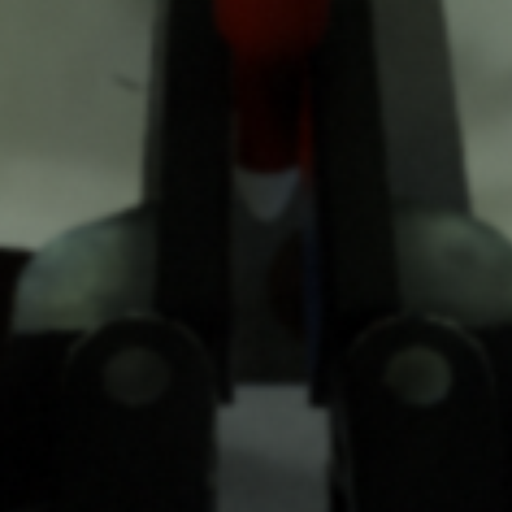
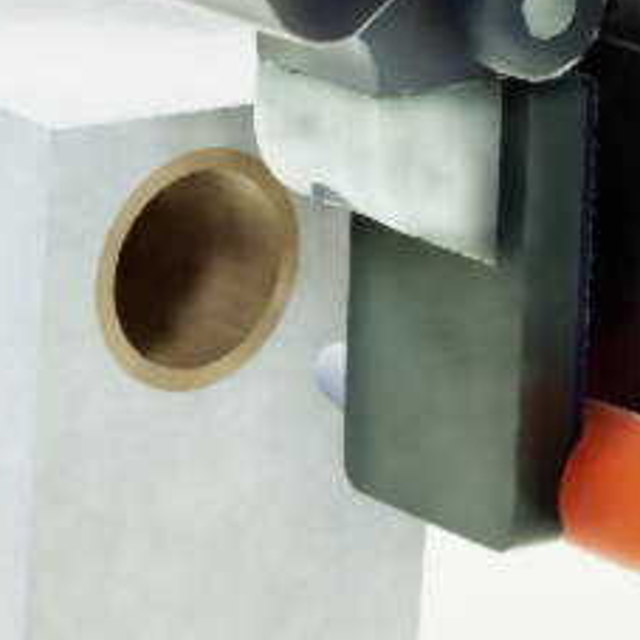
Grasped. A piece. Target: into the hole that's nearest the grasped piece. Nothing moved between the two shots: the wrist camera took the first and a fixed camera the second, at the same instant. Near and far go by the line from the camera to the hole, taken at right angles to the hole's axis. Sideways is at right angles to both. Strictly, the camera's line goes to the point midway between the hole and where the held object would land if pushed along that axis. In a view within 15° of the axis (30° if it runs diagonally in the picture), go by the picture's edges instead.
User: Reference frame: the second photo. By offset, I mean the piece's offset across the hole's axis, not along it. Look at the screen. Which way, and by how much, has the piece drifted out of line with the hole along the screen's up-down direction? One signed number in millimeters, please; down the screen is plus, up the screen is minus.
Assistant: +2.8 mm

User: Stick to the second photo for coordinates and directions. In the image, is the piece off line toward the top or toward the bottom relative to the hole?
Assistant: Toward the bottom

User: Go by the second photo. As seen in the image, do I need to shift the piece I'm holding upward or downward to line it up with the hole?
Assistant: upward

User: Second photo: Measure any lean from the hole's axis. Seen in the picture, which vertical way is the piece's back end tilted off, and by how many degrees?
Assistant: Up, 2°

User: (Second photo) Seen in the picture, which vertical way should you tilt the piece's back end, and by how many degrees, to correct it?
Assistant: Down, 2°

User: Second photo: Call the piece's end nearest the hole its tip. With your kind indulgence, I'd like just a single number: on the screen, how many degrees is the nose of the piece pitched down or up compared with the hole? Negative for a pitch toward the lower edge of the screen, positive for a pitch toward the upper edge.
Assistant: -2°

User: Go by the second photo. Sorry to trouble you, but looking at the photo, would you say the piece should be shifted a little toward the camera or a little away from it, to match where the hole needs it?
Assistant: toward

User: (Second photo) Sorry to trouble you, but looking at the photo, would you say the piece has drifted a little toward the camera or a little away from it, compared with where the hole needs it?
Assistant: away
